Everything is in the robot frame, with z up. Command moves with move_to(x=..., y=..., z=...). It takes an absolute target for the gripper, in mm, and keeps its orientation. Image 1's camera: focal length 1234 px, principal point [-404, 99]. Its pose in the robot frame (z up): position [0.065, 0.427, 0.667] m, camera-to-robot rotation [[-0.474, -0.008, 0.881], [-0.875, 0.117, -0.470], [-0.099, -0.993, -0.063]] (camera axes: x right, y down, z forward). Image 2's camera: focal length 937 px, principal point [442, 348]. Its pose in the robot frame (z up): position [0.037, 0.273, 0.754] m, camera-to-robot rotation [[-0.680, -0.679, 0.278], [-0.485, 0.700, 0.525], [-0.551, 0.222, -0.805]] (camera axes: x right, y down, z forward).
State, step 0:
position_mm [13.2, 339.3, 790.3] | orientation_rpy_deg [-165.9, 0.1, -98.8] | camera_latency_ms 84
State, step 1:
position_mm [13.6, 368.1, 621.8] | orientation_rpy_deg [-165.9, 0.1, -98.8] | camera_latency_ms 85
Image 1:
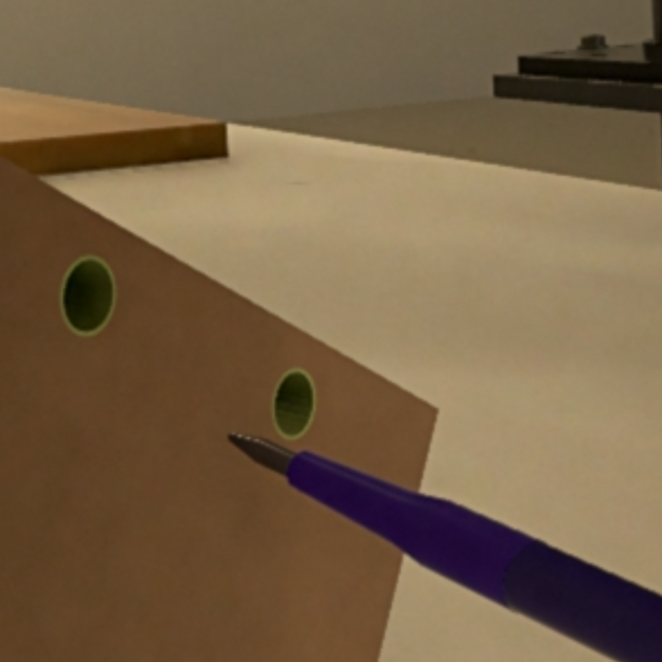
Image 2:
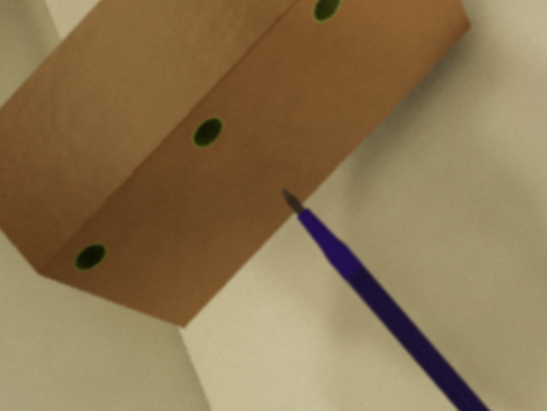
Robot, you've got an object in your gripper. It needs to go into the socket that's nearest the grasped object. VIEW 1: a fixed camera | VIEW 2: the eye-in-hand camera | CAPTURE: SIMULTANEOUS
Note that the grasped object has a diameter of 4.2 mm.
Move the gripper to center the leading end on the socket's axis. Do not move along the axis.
move_to(x=13.6, y=365.7, z=629.2)
